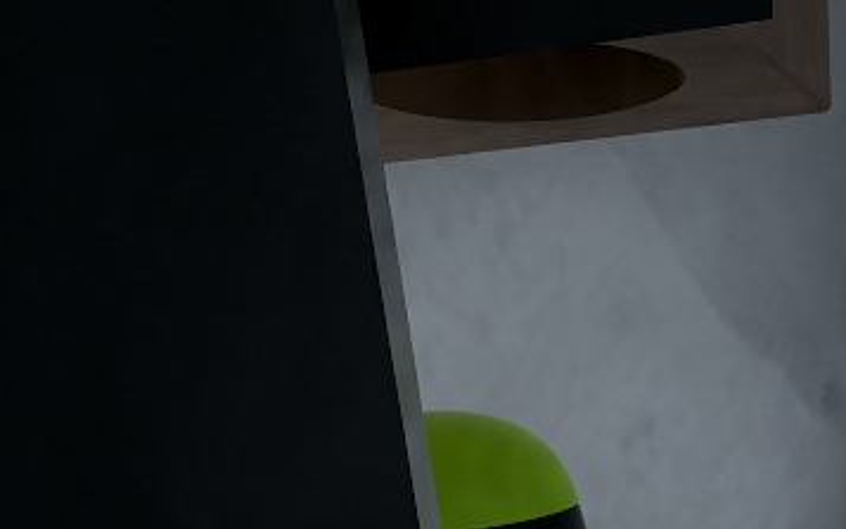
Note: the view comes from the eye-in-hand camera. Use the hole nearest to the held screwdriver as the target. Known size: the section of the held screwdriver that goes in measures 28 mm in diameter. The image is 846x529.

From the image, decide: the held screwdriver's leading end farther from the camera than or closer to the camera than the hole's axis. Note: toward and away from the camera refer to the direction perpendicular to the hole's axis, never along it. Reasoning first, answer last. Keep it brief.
Leading end at (427, 410), hole at (520, 84)
Gap along the axis ≈ 28.7 mm
Pushed straight in, it lands at (422, 97)
Its miss has a component of 10.9 px farther from the camera
Scale that way ≈ 2.71 px/mm
Offset = 10.9 / 2.71 = 4.0 mm
=> Farther

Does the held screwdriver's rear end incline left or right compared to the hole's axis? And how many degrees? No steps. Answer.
5 degrees right

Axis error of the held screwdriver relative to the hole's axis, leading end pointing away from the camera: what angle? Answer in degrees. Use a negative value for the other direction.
-8

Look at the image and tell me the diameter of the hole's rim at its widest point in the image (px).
328

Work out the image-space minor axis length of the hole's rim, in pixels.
82

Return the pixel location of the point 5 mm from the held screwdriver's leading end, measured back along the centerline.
(433, 465)

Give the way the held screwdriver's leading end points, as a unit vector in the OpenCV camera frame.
[-0.11, -0.99, -0.08]
